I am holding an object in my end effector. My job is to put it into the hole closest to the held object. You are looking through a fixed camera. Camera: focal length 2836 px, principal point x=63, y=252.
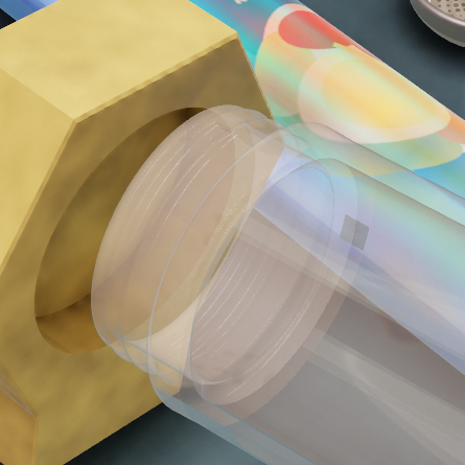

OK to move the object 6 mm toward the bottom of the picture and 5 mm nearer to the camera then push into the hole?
No. Tilt the object's rear end 6° toward the bottom of the picture, pivoting on its leading end. Then make that move, and slide it straight in.
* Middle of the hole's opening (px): x=137, y=232
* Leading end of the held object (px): x=176, y=227
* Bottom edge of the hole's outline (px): x=54, y=348
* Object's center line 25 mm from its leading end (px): x=270, y=279
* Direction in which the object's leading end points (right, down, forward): [-0.76, -0.44, 0.48]
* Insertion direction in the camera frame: [-0.70, -0.51, 0.50]
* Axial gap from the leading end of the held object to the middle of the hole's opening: 4 mm
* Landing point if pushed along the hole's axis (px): x=162, y=217
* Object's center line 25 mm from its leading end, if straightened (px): x=262, y=288
